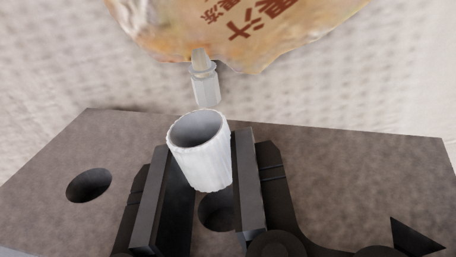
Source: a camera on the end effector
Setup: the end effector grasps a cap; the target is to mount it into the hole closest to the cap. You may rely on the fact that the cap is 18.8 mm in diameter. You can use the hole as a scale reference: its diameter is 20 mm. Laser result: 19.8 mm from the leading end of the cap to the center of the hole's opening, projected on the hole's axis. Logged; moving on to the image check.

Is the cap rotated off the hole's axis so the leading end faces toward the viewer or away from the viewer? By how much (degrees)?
1° away

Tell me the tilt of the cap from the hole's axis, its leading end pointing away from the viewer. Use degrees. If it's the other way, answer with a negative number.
1

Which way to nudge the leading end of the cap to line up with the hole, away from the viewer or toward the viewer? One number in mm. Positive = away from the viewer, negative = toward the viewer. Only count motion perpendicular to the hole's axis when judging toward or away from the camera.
0

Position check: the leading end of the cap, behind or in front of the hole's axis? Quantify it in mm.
0 mm
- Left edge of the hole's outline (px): (197, 214)

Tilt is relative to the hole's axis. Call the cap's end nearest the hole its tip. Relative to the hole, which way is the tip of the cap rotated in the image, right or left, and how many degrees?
Right, 9 degrees
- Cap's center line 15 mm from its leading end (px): (201, 140)
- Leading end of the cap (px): (215, 171)
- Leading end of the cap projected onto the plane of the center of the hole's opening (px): (222, 207)
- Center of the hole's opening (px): (223, 208)
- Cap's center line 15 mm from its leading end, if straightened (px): (208, 138)
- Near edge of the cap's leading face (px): (219, 193)
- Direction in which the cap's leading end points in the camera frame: [0.26, 0.73, 0.64]
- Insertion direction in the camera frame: [0.12, 0.78, 0.62]
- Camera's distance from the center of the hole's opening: 11.7 cm
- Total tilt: 9°
